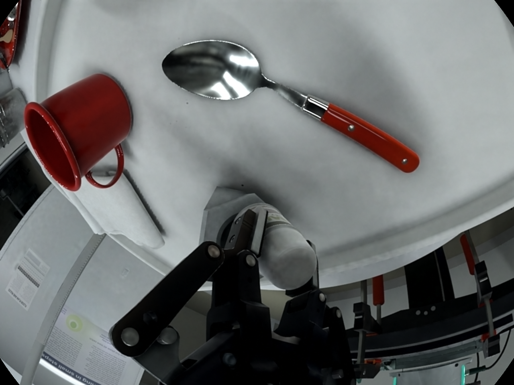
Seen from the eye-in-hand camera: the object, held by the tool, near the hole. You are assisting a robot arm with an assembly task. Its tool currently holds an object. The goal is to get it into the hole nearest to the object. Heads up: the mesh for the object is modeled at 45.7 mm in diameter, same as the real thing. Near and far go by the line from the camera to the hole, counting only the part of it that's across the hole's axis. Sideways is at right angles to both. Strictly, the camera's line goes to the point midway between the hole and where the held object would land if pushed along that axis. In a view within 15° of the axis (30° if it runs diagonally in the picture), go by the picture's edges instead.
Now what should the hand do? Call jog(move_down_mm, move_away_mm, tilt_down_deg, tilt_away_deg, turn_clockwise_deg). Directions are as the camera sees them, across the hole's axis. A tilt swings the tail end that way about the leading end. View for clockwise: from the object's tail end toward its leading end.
jog(13.7, -3.2, -13, 2, 0)
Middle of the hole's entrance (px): [247, 242]
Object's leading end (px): [258, 229]
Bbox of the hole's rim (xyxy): [220, 215, 271, 268]
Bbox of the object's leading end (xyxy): [231, 202, 284, 254]
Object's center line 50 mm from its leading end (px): [281, 254]
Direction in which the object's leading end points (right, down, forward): [-0.27, -0.14, 0.95]
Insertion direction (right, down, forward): [-0.38, 0.04, 0.92]
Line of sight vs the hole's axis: 22.5 degrees
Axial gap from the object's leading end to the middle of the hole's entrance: 5 mm
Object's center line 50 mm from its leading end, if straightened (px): [290, 239]
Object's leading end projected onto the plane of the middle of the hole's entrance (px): [256, 229]
